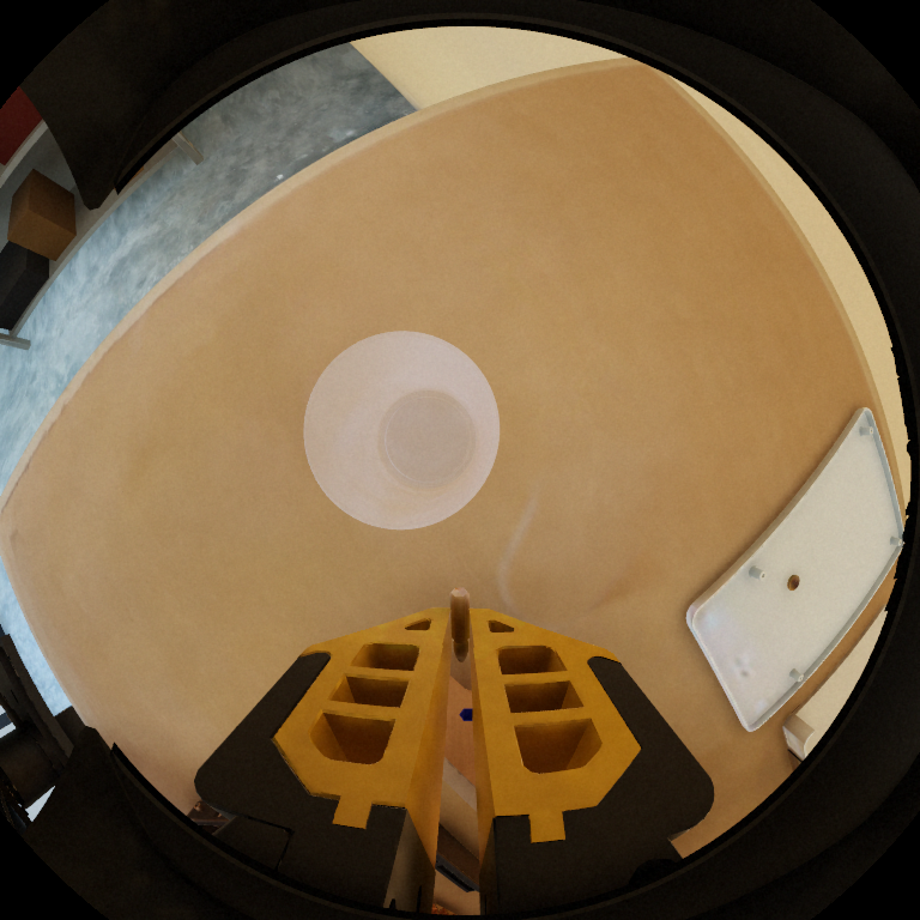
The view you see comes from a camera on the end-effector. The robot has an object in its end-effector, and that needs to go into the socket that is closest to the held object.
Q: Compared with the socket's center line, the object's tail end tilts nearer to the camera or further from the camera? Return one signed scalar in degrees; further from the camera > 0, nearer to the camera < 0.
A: -1
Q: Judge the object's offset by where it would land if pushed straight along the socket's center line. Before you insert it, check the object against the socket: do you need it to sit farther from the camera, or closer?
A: Farther
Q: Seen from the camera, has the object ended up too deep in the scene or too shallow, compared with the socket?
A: Too shallow
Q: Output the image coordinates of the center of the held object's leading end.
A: (461, 660)
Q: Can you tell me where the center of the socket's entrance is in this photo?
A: (468, 714)
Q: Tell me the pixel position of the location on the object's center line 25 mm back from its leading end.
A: (459, 592)
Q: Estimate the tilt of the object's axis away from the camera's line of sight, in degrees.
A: 38 degrees
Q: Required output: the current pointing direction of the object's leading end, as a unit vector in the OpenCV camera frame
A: [0.02, 0.92, 0.40]
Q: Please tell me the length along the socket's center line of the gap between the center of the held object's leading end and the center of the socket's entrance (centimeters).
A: 3.42 cm
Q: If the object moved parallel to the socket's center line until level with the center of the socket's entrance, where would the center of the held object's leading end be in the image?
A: (461, 722)
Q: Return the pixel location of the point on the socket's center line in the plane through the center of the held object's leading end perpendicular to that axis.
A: (469, 651)
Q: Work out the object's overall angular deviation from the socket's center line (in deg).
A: 2 degrees
